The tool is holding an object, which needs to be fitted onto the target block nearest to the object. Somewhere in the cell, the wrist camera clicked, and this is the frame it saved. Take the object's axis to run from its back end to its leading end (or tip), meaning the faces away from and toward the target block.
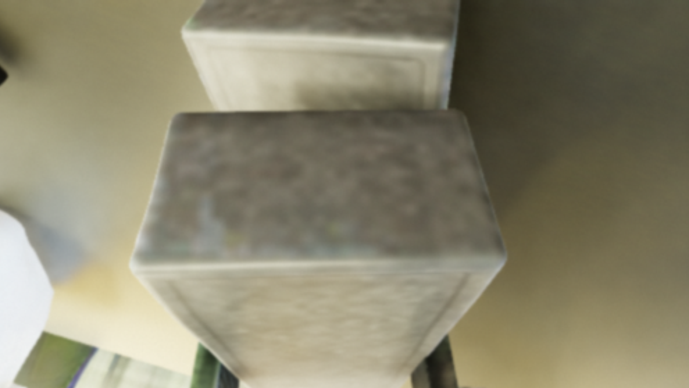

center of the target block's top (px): (339, 227)
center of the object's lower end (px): (323, 265)
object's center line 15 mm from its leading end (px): (324, 314)
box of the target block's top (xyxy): [172, 25, 460, 316]
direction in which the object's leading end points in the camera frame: [-0.03, -0.83, 0.56]
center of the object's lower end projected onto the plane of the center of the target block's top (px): (331, 236)

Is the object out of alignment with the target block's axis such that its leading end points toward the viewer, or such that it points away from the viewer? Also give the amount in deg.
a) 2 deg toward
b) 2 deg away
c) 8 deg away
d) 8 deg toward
b

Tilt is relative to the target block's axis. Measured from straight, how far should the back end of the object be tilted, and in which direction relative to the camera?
2°, away from the camera

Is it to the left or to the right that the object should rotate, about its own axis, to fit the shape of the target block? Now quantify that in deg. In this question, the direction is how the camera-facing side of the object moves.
7 deg left

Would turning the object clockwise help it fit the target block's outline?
No.

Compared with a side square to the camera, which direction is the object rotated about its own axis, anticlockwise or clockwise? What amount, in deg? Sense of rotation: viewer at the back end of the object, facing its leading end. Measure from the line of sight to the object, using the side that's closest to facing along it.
0 deg

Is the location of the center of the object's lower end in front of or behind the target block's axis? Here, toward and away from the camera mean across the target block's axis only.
behind

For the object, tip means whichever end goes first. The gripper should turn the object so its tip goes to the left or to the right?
So the tip goes to the right.

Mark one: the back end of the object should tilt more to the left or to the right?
left
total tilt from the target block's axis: 15 deg
